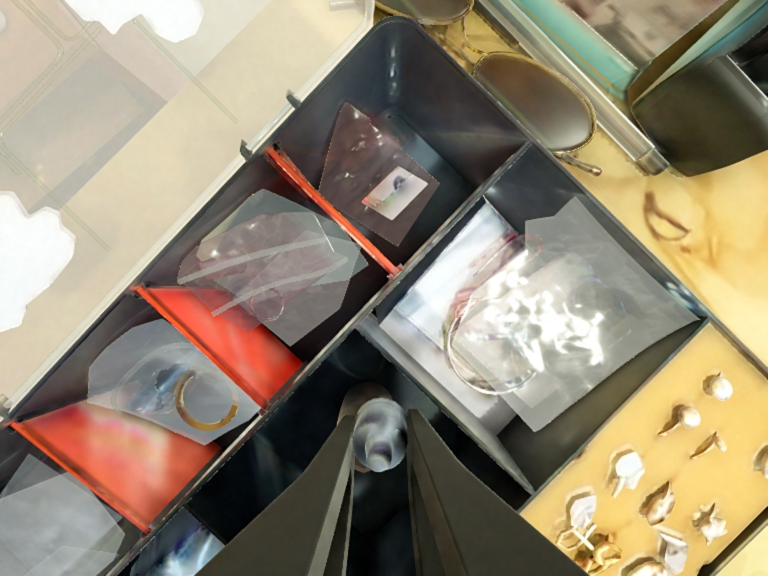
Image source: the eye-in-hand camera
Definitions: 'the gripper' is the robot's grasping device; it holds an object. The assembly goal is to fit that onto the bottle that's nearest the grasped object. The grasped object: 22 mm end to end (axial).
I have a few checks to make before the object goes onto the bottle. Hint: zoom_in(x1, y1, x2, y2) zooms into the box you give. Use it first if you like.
zoom_in(330, 330, 480, 480)
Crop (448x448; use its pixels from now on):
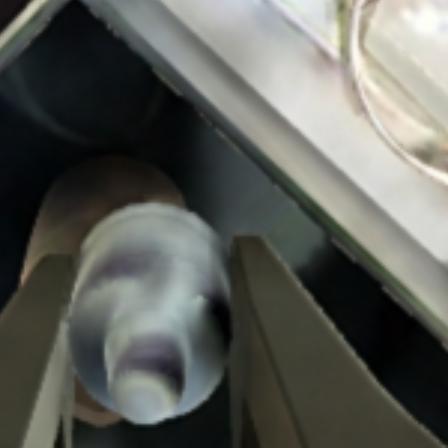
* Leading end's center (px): [154, 281]
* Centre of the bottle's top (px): [100, 366]
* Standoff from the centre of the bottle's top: 0.9 mm
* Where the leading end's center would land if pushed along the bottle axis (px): [154, 277]
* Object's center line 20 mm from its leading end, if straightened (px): [153, 382]
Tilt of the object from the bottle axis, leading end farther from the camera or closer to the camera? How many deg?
0.0°
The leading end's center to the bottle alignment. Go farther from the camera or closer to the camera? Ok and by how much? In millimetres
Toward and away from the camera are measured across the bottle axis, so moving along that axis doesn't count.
Farther, 9.9 mm
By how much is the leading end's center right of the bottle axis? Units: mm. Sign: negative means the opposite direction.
5.0
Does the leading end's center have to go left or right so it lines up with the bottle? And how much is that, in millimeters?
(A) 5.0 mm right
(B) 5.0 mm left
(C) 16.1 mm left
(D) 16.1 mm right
B
